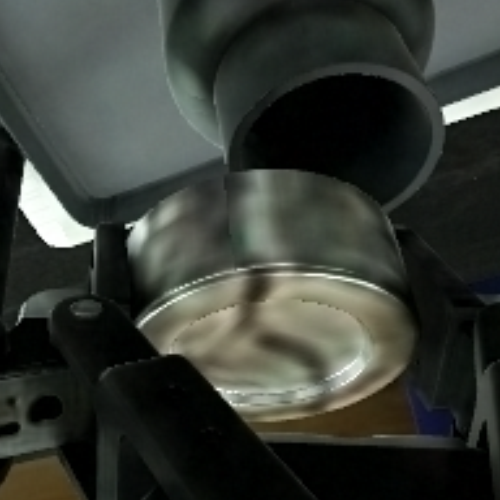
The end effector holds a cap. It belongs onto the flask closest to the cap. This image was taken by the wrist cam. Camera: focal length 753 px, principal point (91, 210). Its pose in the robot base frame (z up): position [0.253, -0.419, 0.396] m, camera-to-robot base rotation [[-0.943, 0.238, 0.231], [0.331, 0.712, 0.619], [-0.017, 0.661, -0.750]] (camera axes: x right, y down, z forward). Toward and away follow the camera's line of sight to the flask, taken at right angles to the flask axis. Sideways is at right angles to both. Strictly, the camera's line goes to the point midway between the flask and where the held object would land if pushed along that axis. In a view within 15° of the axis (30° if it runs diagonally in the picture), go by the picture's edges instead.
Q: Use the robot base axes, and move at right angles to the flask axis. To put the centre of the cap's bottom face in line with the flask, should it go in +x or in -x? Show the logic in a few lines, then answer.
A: Move right ≈ 22.3 mm, along [-1.00, -0.04, 0.00]
Move away from the camera ≈ -1.7 mm, along [-0.04, 1.00, 0.00]
x: 22.3 × -1.0 + -1.7 × -0.04 = -22.2 mm
Answer: -x

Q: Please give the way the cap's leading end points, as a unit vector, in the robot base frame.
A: [-0.05, -0.11, -0.99]

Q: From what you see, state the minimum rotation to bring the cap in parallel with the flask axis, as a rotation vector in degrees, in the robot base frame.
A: [6, -3, 0]

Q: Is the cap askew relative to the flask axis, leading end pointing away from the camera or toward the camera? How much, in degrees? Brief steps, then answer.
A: If it were straight, the cap would be seen about 46° from end-on
It's seen about 53° from end-on
Its tail end leans 53 - 46 = 7° away from the camera, so its leading end points toward the camera
Answer: Toward, 7°

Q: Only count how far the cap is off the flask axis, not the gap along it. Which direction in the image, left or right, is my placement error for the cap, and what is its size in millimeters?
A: Left, 22.3 mm

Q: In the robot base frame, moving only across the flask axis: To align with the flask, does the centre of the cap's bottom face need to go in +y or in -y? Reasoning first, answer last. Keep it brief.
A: Move right ≈ 22.3 mm, along [-1.00, -0.04, 0.00]
Move away from the camera ≈ -1.7 mm, along [-0.04, 1.00, 0.00]
y: 22.3 × -0.04 + -1.7 × 1.0 = -2.6 mm
Answer: -y
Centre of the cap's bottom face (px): (254, 260)
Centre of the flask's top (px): (334, 155)
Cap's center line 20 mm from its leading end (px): (266, 342)
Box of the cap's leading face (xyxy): [121, 167, 393, 332]
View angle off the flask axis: 40°
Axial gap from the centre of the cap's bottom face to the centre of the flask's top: 24.3 mm
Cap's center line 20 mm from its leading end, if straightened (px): (269, 335)
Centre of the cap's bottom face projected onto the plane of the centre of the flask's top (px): (239, 187)
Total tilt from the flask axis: 7°
